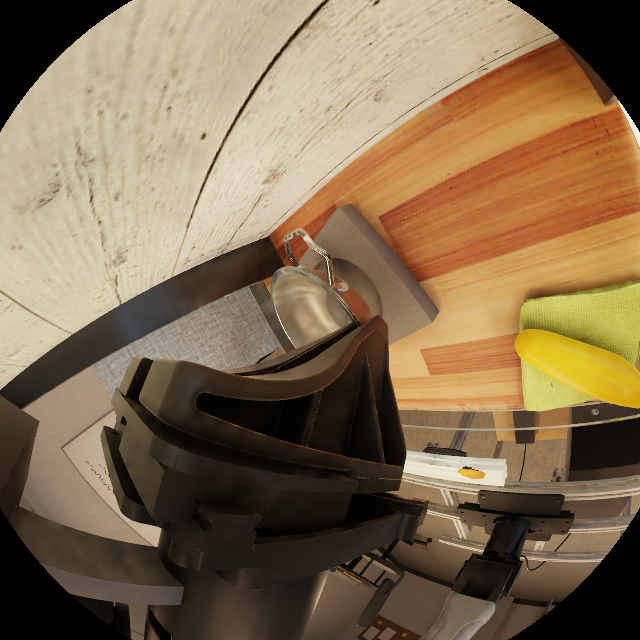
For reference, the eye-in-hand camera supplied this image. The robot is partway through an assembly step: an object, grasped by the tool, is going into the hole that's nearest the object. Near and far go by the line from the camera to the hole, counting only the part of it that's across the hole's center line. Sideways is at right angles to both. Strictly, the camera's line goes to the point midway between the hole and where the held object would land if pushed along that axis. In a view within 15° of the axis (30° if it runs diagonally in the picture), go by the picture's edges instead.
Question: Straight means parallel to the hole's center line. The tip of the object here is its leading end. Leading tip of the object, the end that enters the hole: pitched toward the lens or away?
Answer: Toward the lens
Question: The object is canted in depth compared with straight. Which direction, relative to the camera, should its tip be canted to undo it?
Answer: Away from the camera
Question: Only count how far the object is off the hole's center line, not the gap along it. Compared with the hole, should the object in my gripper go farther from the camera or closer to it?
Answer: It should go farther from the camera.
